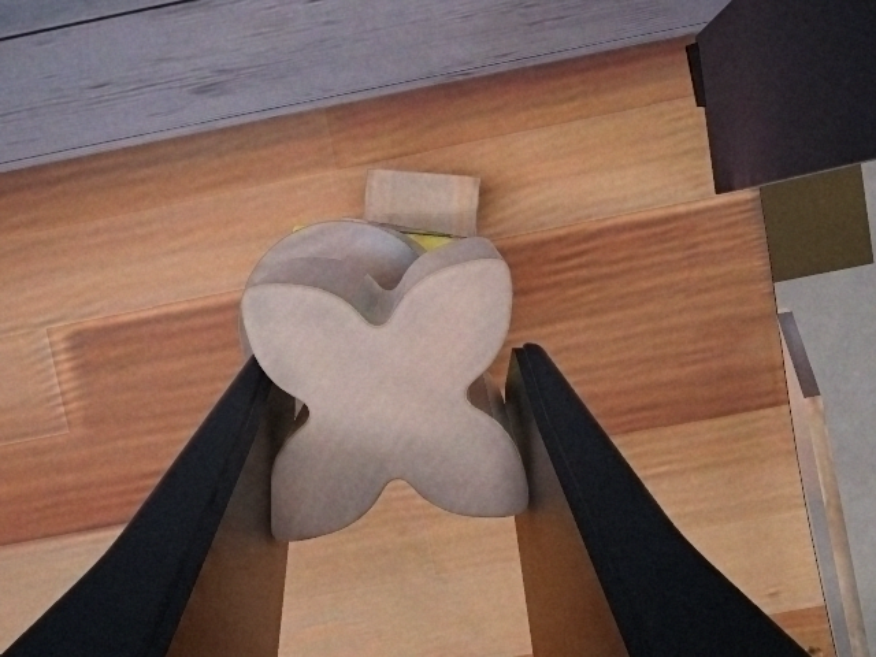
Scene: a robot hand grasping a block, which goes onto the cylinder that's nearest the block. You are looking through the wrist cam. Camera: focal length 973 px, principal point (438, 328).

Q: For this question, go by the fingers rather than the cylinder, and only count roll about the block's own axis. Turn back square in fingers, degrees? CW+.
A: +5°
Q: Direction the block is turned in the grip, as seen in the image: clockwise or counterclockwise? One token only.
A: counterclockwise
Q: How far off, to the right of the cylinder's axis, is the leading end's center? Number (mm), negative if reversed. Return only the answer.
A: 9.2
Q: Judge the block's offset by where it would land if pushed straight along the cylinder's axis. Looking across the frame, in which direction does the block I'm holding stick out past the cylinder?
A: To the right.
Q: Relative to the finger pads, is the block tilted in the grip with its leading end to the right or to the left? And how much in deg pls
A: right, 1°
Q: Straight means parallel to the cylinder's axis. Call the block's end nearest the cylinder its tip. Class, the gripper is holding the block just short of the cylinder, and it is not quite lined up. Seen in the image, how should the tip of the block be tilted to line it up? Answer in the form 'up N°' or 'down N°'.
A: down 5°
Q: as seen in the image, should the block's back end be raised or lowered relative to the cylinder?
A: it should be raised.
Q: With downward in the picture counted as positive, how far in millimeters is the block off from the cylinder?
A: +1.5 mm
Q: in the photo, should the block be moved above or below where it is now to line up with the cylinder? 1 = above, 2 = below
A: 1
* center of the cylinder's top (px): (340, 325)
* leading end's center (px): (396, 351)
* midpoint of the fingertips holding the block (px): (389, 367)
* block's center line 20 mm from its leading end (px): (389, 392)
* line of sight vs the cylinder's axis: 9°
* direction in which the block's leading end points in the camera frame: [-0.01, -0.17, 0.99]
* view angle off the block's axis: 11°
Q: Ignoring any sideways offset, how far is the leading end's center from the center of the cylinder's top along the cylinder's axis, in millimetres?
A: Hard to tell when looking along the axis: roughly 9 to 23 mm. A side view would settle it.
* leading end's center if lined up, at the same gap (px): (316, 338)
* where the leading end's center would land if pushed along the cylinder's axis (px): (409, 336)
